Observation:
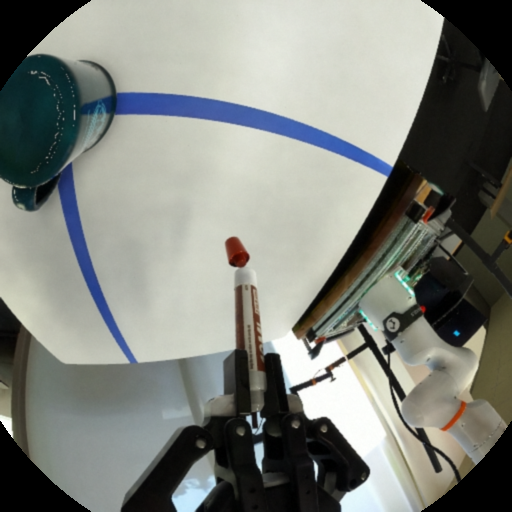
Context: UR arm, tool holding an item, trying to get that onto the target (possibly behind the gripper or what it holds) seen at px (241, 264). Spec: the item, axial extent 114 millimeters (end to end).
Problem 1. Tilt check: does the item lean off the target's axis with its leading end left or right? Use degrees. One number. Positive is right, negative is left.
+15
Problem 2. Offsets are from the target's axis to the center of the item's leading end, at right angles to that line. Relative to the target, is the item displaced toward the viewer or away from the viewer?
Away from the viewer
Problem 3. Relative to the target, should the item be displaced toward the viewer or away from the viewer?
Toward the viewer
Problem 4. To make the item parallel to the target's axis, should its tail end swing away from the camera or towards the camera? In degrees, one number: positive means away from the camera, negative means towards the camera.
+7
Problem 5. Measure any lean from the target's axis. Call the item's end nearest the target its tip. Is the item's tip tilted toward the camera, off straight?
No.
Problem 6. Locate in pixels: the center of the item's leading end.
(244, 274)
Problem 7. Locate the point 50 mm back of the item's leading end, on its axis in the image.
(248, 329)
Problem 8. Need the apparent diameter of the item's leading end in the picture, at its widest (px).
22 px
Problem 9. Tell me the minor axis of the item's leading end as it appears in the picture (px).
15 px
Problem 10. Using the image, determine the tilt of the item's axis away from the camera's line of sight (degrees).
47°
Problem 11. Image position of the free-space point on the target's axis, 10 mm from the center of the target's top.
(245, 272)
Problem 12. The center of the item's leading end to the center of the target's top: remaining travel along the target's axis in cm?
0.91 cm
